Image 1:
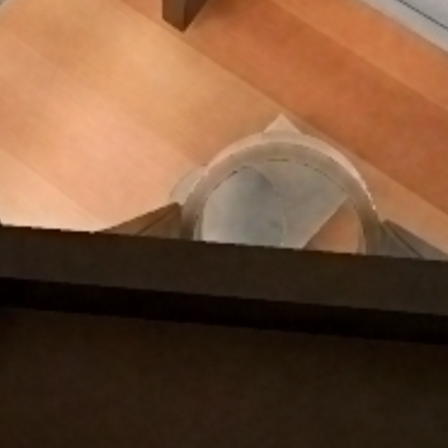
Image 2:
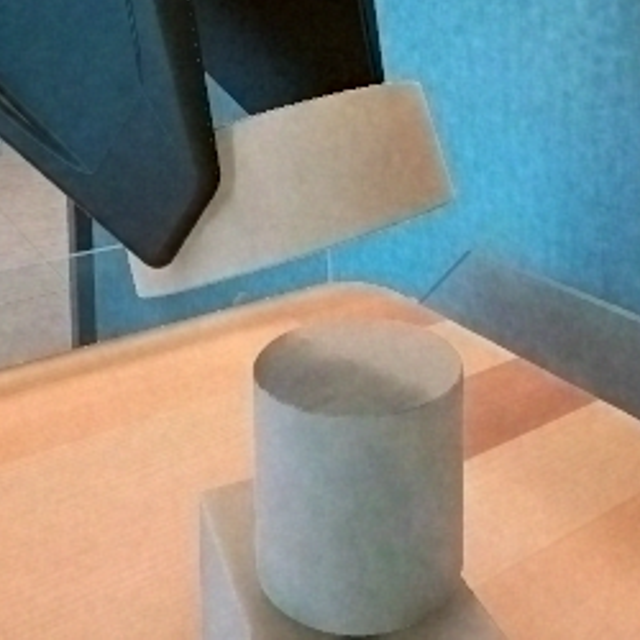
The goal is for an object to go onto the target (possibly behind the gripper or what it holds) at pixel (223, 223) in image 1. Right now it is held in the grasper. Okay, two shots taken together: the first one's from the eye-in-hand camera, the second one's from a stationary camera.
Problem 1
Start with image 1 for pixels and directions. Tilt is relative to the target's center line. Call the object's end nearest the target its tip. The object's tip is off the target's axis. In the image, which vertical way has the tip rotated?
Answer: Up
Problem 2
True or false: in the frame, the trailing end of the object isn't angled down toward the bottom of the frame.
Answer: False
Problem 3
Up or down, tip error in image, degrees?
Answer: Up 20°
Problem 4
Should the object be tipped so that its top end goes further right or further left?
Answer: right
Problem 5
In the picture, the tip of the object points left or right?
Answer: right
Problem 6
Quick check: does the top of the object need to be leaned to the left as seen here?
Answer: No.
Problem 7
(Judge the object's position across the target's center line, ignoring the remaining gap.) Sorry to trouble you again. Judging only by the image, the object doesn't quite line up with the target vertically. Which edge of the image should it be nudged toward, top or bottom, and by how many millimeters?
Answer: Top, 2.7 mm
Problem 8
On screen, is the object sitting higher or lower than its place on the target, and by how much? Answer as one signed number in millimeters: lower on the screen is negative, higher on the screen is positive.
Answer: -2.7 mm
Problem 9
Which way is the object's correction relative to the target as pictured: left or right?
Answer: Left
